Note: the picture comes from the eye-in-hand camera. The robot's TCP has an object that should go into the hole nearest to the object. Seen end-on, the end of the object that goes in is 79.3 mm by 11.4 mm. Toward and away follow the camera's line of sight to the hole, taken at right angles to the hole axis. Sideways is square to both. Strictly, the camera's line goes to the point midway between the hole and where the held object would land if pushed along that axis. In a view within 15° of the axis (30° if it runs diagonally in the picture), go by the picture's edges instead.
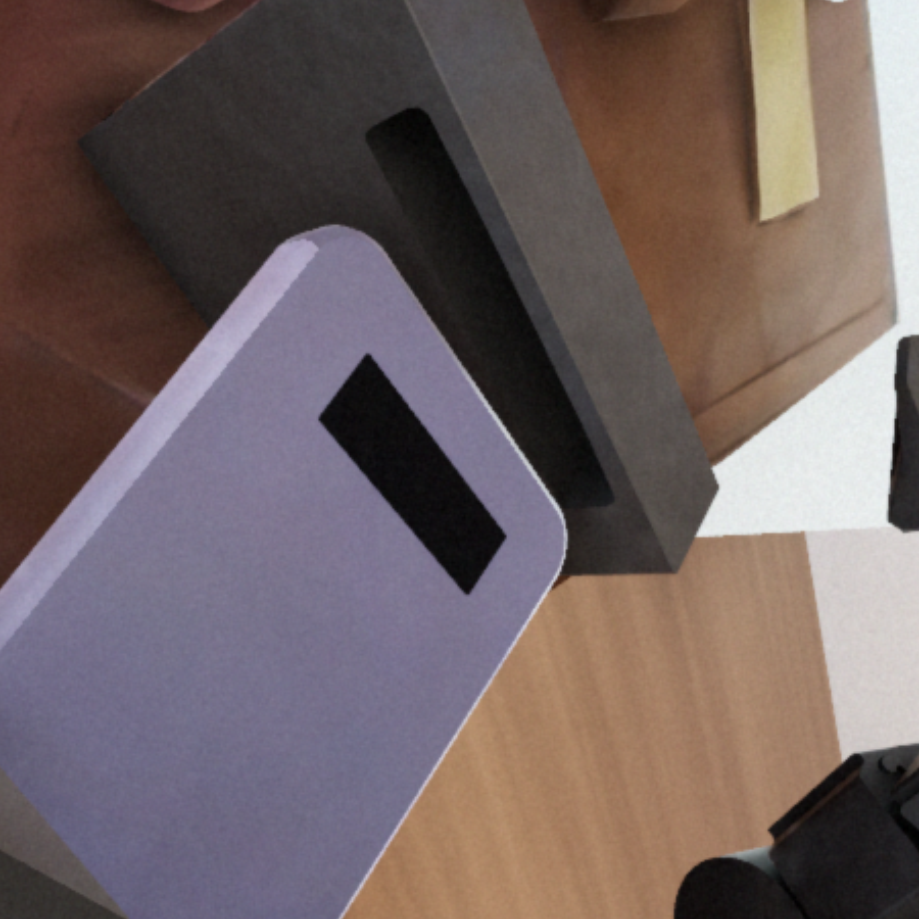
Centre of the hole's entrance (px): [504, 338]
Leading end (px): [463, 391]
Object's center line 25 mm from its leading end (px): [386, 500]
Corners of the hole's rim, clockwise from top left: [361, 132], [423, 99], [621, 505], [562, 509]
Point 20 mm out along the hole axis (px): [453, 408]
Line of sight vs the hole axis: 44°
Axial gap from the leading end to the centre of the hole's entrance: 14 mm
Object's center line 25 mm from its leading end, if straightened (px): [393, 487]
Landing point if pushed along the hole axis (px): [498, 342]
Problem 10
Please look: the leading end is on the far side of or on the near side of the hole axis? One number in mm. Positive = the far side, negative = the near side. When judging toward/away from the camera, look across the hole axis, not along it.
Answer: 2
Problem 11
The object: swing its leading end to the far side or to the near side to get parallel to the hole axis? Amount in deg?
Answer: 12° to the far side
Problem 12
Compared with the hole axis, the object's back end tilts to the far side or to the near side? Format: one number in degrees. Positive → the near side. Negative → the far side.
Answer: -12
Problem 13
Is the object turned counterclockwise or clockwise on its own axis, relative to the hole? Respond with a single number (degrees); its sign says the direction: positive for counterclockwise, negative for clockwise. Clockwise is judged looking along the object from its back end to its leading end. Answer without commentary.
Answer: 0
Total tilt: 12°
